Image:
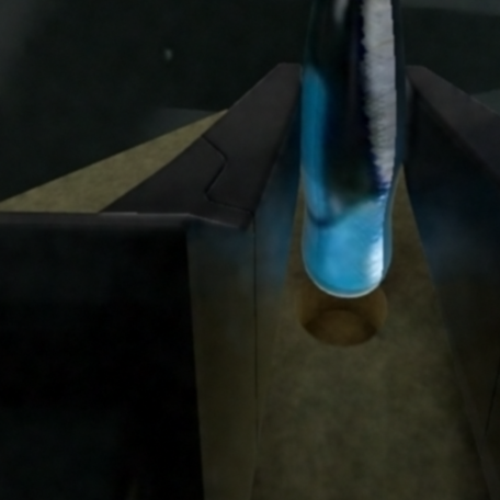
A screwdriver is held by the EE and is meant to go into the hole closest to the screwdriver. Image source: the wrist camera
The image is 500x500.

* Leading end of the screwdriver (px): (345, 273)
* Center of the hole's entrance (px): (340, 303)
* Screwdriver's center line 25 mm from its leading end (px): (350, 165)
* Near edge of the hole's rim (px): (339, 346)
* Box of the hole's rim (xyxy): [294, 266, 387, 346]
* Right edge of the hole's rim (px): (387, 306)
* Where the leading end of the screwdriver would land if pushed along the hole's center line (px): (344, 287)
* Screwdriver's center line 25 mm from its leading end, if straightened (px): (347, 171)
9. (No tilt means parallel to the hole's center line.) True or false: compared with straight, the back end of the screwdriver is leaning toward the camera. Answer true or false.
false
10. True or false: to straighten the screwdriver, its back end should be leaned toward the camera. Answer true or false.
true
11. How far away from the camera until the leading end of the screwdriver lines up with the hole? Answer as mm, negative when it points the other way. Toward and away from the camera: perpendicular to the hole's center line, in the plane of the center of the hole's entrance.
-3.8
